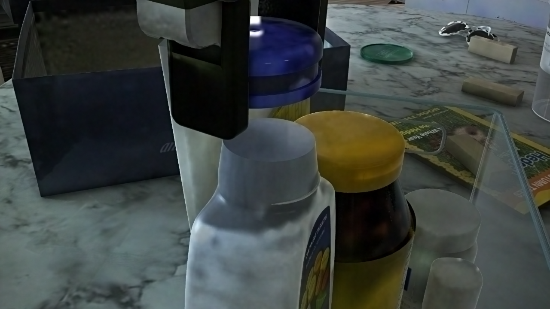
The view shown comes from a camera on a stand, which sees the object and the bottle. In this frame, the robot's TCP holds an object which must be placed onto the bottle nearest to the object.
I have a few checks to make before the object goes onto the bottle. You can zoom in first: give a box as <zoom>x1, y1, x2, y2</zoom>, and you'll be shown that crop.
<zoom>140, 30, 360, 250</zoom>
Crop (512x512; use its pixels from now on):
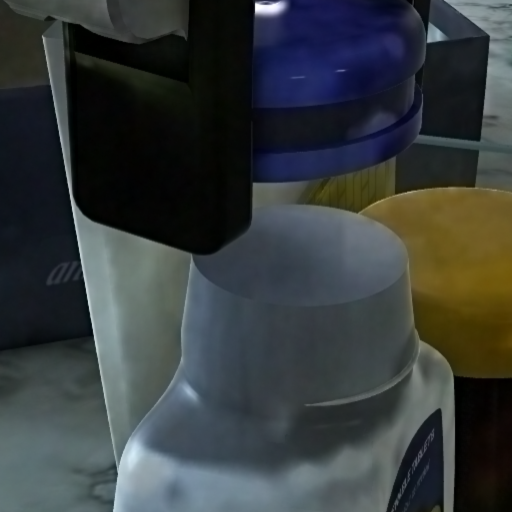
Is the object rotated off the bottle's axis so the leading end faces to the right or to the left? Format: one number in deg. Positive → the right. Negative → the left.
1
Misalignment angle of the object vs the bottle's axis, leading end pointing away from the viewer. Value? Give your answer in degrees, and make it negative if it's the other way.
-1
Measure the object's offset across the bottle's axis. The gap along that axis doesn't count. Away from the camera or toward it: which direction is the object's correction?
Away from the camera.
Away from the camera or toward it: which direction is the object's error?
Toward the camera.
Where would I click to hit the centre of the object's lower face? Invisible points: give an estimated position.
(266, 119)
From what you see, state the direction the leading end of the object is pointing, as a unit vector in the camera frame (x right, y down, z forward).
[-0.01, 0.87, 0.49]
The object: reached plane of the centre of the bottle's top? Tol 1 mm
No
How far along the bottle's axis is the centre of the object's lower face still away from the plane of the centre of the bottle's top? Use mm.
21 mm
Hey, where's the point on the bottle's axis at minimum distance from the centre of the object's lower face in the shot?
(302, 112)
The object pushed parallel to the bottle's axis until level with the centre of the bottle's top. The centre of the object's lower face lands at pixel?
(266, 259)
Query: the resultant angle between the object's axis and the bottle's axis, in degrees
1
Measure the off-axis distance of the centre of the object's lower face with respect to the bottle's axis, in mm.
6
